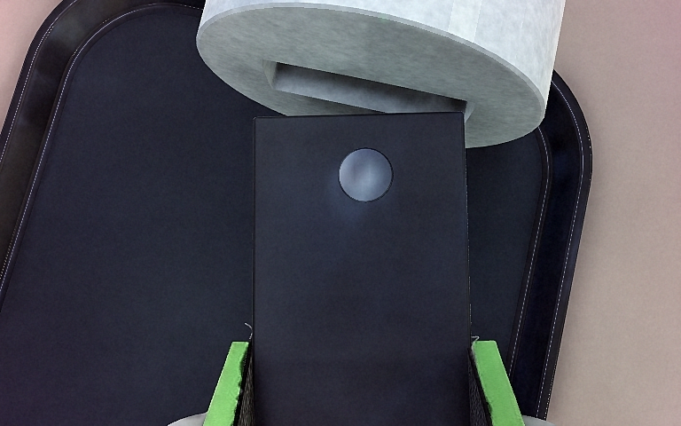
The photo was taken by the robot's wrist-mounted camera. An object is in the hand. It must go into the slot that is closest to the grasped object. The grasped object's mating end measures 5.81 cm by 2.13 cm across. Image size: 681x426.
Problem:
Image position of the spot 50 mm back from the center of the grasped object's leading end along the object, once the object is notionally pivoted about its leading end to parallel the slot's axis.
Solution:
[320, 292]
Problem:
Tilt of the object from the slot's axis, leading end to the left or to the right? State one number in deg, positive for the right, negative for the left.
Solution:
-13
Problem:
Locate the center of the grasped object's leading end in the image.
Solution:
[358, 122]
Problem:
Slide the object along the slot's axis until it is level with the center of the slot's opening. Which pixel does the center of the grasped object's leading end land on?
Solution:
[365, 91]
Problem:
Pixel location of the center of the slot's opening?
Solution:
[366, 95]
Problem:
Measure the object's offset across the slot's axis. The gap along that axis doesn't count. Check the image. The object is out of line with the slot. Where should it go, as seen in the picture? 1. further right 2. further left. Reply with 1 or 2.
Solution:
1
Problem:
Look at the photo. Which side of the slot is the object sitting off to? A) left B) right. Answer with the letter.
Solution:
A
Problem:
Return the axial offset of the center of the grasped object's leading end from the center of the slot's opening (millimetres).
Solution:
9.5 mm
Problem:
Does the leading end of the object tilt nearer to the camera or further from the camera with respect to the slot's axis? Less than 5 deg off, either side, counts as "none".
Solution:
none
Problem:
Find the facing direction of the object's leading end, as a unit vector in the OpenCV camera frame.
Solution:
[-0.02, -0.99, 0.10]
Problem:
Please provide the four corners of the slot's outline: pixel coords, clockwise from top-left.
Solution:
[258, 57], [478, 102], [461, 128], [271, 88]
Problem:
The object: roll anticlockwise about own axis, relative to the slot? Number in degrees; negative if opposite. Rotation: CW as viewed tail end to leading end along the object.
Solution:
+1
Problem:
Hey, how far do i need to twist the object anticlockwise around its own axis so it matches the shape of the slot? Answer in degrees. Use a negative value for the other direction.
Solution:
-1
